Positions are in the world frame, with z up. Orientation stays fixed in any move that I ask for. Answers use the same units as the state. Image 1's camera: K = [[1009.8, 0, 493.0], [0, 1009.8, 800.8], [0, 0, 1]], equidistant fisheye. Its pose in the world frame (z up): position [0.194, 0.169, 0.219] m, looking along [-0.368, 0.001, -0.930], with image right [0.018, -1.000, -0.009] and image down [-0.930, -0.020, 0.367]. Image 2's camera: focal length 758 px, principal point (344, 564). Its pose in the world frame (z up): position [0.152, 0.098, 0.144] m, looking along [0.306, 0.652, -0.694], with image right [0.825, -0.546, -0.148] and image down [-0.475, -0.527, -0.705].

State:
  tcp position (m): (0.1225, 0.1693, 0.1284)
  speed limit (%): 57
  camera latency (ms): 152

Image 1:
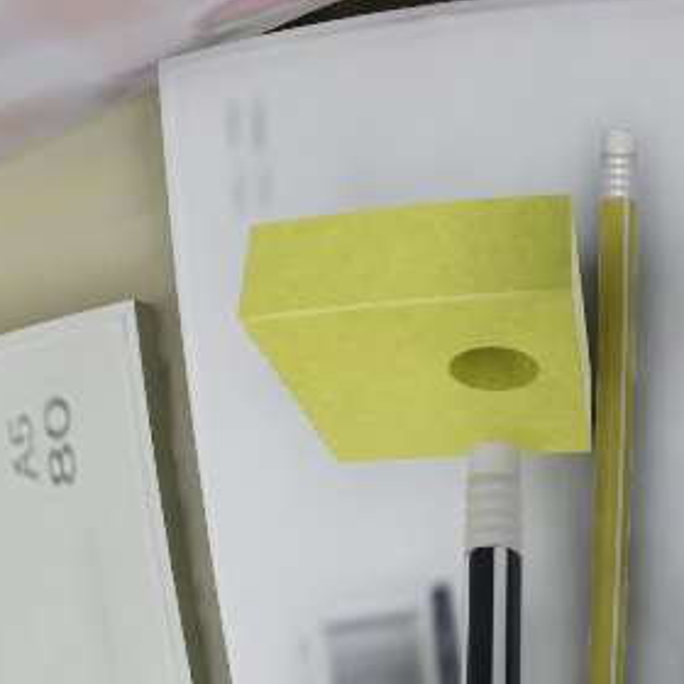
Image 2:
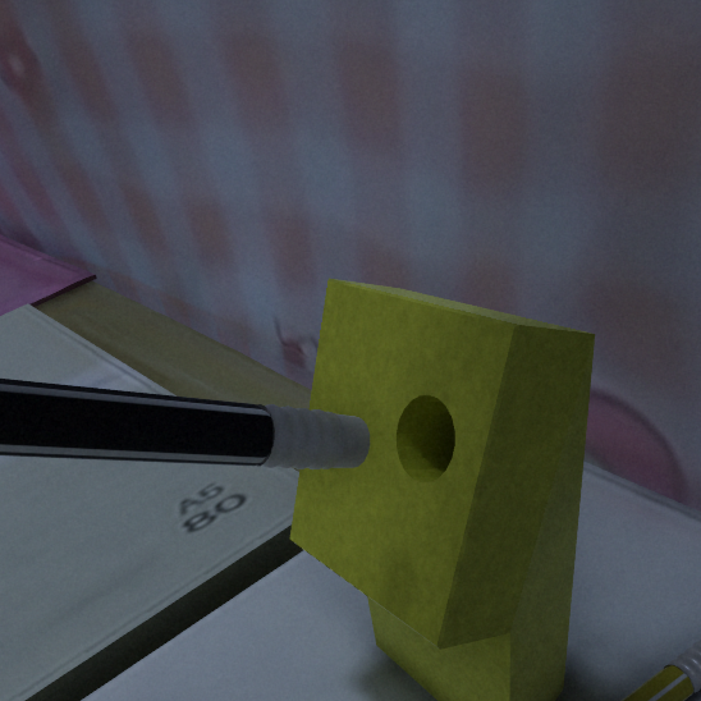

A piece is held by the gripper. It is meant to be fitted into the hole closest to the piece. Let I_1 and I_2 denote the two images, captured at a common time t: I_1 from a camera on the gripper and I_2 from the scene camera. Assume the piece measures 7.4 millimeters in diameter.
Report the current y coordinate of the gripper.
0.1693
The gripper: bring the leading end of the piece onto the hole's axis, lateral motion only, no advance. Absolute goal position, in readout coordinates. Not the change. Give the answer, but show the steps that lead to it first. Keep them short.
Now at (0.1225, 0.1693, 0.1284)
Move by (0.0001, 0.0003, 0.0002)
x: 0.1225 + 0.0001 = 0.1226
y: 0.1693 + 0.0003 = 0.1696
z: 0.1284 + 0.0002 = 0.1286
Final answer: (0.1226, 0.1696, 0.1286)
